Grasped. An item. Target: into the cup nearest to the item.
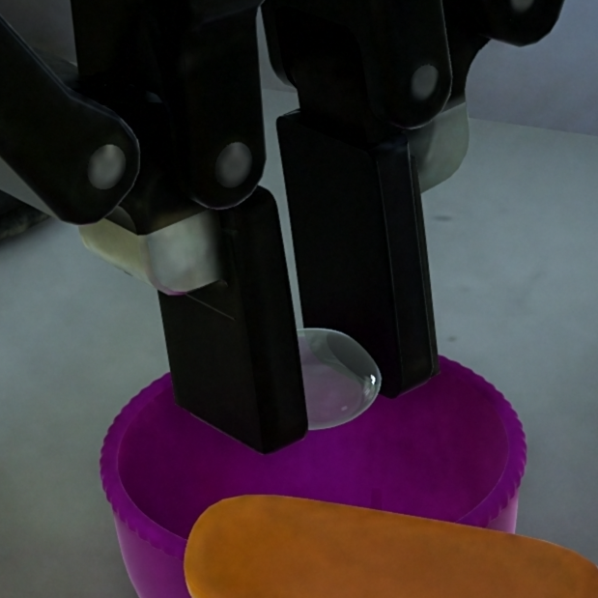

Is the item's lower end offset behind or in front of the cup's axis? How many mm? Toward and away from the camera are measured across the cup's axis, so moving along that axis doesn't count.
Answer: 0 mm
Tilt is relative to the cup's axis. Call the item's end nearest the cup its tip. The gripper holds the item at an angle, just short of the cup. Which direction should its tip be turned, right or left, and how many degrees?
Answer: Right, 2 degrees
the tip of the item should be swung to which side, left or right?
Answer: right
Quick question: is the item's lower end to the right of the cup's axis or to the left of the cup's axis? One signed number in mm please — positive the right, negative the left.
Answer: 0
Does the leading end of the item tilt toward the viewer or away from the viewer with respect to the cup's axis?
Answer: away
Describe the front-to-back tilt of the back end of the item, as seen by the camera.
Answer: Leaning toward the camera
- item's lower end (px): (310, 394)
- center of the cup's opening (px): (311, 443)
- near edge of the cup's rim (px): (317, 559)
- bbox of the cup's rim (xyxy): [116, 341, 508, 558]
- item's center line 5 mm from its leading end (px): (310, 365)
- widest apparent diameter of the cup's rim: 392 px
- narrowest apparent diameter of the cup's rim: 216 px
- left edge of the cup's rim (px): (116, 453)
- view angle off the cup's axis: 56°
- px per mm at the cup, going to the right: 7.2
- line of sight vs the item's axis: 53°
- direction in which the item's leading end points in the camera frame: [0.04, 0.83, 0.56]
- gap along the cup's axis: 8 mm
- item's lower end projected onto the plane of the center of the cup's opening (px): (313, 444)
